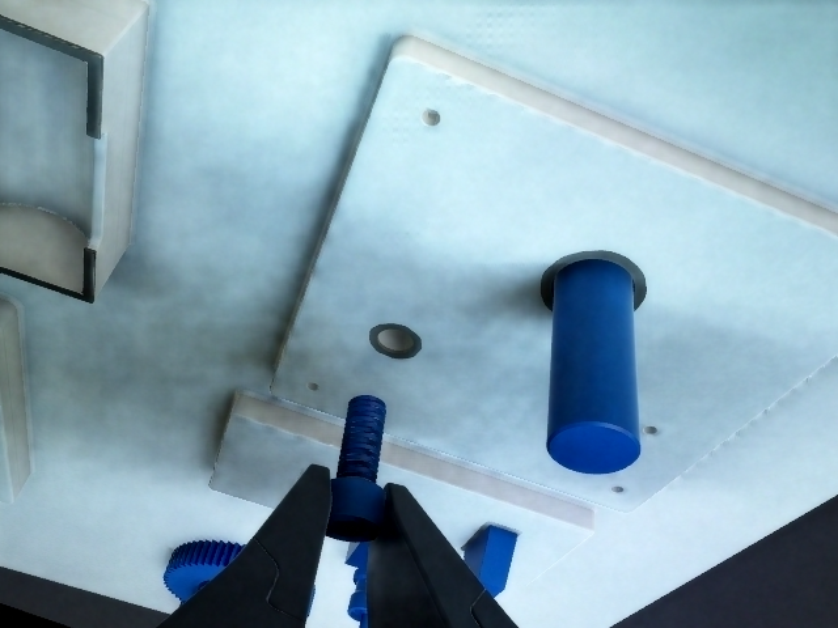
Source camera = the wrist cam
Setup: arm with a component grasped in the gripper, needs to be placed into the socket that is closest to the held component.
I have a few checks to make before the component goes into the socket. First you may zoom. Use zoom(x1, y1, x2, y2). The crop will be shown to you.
zoom(240, 260, 600, 620)
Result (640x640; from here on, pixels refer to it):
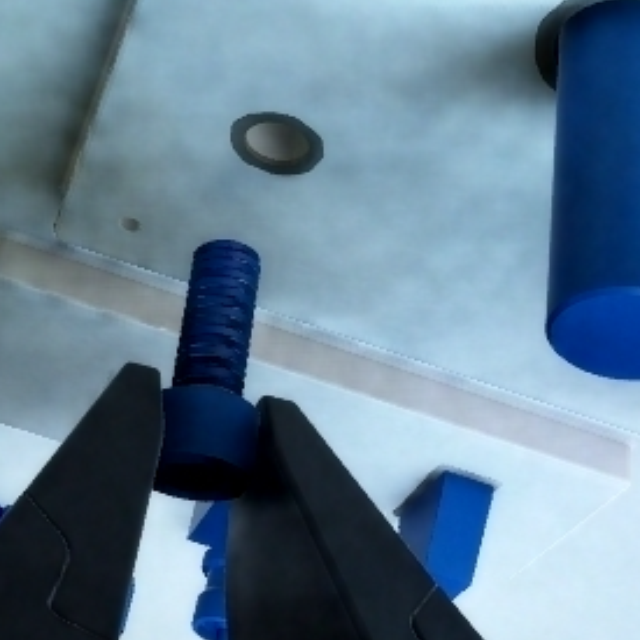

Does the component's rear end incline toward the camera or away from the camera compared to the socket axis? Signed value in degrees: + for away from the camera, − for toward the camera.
3

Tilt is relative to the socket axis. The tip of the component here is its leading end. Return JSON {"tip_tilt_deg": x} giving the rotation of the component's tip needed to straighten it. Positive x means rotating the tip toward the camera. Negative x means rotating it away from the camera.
{"tip_tilt_deg": -3}

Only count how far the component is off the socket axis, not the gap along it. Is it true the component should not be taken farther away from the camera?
No

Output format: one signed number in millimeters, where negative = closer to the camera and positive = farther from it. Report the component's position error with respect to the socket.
-4.0

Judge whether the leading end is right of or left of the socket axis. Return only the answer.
Left

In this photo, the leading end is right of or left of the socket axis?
Left

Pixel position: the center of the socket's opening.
(276, 144)

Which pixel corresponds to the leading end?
(227, 258)

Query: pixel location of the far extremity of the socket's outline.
(271, 164)

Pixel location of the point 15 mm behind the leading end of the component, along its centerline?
(210, 369)

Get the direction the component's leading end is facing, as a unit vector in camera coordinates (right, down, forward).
[0.09, -0.77, 0.63]

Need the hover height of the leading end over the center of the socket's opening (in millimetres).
22.6 mm

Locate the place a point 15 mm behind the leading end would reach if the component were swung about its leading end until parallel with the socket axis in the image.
(201, 364)

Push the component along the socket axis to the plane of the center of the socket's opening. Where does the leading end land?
(261, 120)
